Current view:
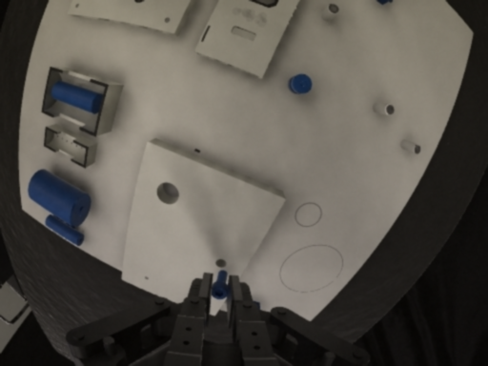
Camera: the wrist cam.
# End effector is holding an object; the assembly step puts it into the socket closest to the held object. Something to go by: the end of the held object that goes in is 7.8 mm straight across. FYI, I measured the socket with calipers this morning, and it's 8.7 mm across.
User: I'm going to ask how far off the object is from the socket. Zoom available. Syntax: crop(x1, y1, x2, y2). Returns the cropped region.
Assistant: crop(160, 230, 260, 330)
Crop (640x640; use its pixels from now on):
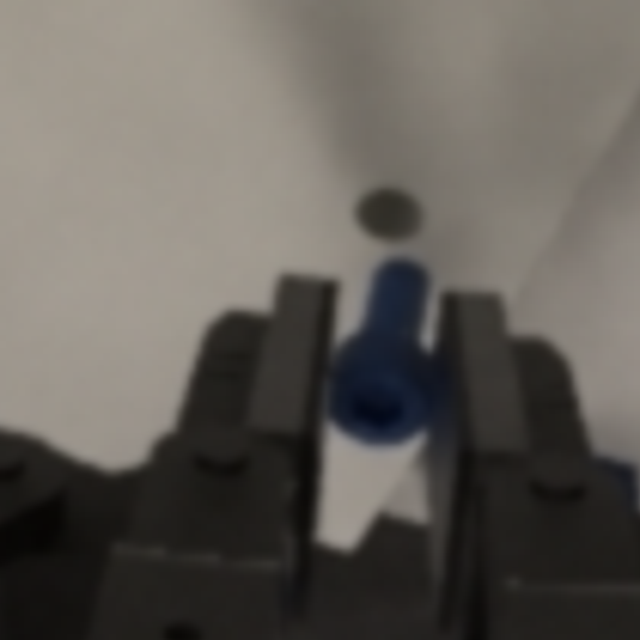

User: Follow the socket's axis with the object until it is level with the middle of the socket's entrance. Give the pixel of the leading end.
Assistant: x=406, y=253

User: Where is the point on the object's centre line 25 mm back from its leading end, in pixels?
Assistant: x=378, y=398

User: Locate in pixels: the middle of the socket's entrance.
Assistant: x=390, y=216

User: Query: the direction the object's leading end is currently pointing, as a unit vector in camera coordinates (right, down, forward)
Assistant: [0.03, -0.18, 0.98]

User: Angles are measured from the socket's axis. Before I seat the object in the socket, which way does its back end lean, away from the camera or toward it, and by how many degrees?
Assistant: Toward the camera, by 11 degrees.

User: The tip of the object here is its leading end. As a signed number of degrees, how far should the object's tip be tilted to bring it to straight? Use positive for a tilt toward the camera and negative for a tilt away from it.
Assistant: +11°

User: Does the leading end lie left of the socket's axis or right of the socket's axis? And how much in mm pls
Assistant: Right, 2.8 mm

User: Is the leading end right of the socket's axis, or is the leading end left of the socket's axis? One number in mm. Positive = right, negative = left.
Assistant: 2.8

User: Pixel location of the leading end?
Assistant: x=402, y=281

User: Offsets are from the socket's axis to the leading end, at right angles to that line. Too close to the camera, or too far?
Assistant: Too far.

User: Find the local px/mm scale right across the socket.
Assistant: 7.8
